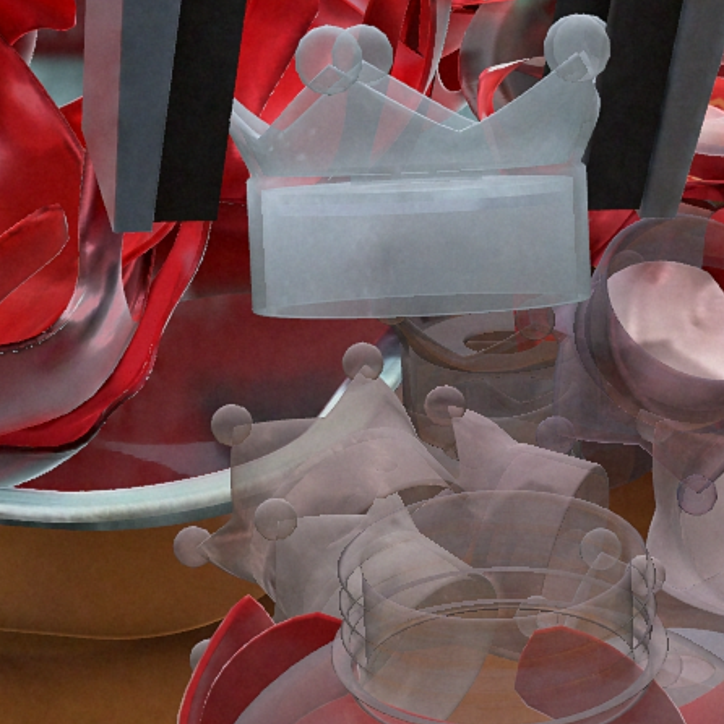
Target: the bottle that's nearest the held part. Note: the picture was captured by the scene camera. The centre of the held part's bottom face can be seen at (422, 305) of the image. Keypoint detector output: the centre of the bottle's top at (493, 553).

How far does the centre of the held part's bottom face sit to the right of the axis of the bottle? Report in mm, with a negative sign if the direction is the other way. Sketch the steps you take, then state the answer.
Bottom at (422, 305), bottle at (493, 553)
Gap along the axis ≈ 35.5 mm
Pushed straight on, it lands at (435, 583)
Its miss has a component of 59.1 px to the left
Scale that way ≈ 8.46 px/mm
Offset = 59.1 / 8.46 = 7.0 mm
Answer: -7.0
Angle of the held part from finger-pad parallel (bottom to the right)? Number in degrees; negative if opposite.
2
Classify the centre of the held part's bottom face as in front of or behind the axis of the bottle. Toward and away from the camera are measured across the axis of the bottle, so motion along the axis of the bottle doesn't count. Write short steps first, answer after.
Bottom at (422, 305), bottle at (493, 553)
Gap along the axis ≈ 35.5 mm
Pushed straight on, it lands at (435, 583)
Its miss has a component of 27.5 px toward the viewer
Scale that way ≈ 3.82 px/mm
Offset = 27.5 / 3.82 = 7.2 mm
Answer: In front
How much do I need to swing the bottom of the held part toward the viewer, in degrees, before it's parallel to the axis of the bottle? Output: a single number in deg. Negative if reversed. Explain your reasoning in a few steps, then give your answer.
If it were straight, the held part would be seen about 67° from end-on
It's seen about 86° from end-on
Its upper end leans 86 - 67 = 19° away from the viewer, so its bottom points toward the viewer
Answer: -19
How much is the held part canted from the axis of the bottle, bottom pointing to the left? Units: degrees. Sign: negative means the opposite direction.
0
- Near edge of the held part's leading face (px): (421, 317)
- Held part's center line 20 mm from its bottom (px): (414, 130)
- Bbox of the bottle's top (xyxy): [338, 487, 646, 624]
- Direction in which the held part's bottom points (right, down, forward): [0.04, 0.99, 0.09]
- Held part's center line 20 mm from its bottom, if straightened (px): (414, 141)
